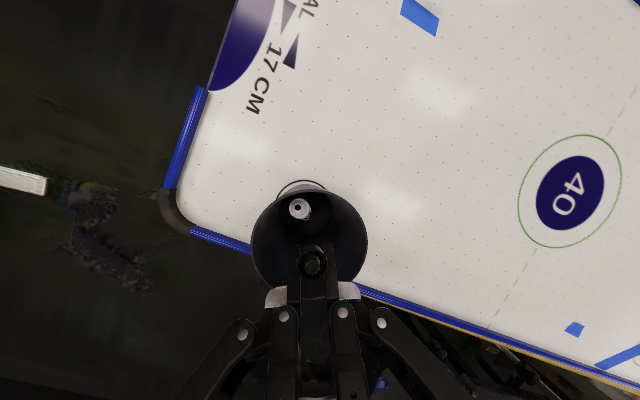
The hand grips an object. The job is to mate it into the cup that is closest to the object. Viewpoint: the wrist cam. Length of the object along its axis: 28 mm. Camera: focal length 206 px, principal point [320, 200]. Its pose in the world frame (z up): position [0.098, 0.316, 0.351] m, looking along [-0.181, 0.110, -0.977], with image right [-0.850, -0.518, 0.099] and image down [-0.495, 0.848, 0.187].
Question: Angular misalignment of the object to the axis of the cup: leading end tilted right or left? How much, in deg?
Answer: right, 1°
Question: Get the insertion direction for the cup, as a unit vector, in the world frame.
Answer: [0.00, 0.00, -1.00]
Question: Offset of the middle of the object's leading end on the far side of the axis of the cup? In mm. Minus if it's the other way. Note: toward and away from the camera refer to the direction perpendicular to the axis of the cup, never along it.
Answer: 0.8
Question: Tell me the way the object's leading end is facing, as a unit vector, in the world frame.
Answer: [-0.14, 0.16, -0.98]
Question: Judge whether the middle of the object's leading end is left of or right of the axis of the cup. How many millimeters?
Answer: left, 0.2 mm
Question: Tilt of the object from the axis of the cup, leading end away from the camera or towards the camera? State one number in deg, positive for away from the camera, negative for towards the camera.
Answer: 13
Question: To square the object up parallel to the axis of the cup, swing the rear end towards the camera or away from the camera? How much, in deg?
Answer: away, 13°
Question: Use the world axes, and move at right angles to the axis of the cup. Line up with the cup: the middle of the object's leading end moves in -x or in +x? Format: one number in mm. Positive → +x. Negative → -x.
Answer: 0.3
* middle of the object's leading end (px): [311, 255]
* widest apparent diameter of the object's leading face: 23 px
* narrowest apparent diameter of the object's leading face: 23 px
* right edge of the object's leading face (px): [322, 253]
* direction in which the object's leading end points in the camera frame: [-0.06, 0.03, 1.00]
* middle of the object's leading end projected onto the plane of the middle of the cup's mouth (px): [310, 248]
